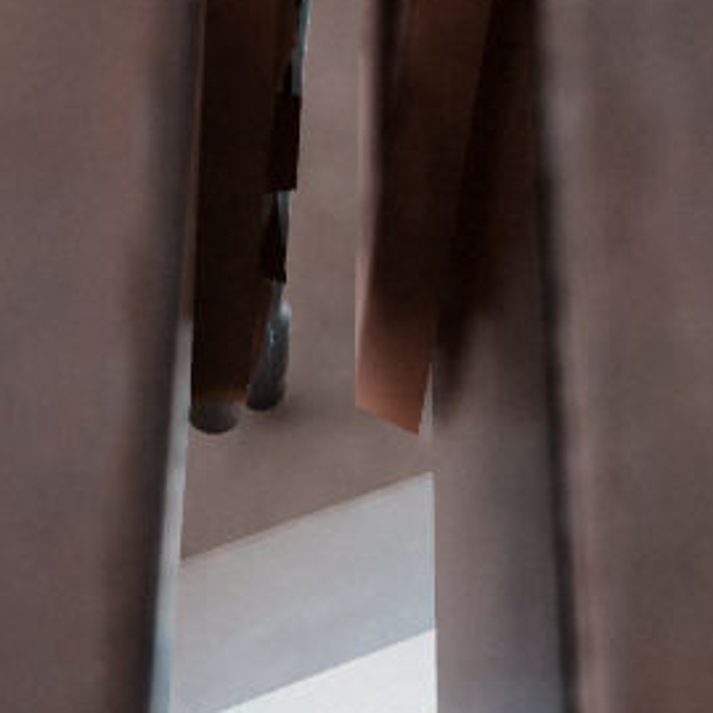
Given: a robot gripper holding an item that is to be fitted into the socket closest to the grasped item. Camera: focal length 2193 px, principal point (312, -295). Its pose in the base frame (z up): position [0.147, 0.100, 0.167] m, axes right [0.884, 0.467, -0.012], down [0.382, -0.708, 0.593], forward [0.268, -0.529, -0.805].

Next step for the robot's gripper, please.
Tilt the item's tail end 10° farther from the camera, pivoting on its leading end. Shift the item 0.3 cm left and 0.2 cm closer to the camera. Then slide it straight in.

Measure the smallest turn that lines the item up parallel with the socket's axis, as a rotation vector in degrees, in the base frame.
[-9, -4, -1]

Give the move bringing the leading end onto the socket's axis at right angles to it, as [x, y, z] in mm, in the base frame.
[-3.3, -1.4, 1.4]

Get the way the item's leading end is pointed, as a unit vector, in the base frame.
[0.41, -0.90, -0.17]

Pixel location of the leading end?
(259, 396)

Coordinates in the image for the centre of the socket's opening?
(213, 408)

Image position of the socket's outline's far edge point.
(216, 383)

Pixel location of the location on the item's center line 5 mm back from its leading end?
(262, 366)

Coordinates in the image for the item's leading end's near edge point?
(257, 418)

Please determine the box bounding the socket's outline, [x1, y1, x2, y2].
[184, 383, 243, 434]

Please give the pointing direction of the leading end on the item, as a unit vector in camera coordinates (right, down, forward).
[-0.06, 0.69, 0.72]

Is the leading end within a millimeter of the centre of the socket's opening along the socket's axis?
yes

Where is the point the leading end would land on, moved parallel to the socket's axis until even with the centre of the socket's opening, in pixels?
(259, 396)

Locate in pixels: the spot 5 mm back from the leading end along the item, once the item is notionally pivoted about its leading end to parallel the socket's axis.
(264, 356)
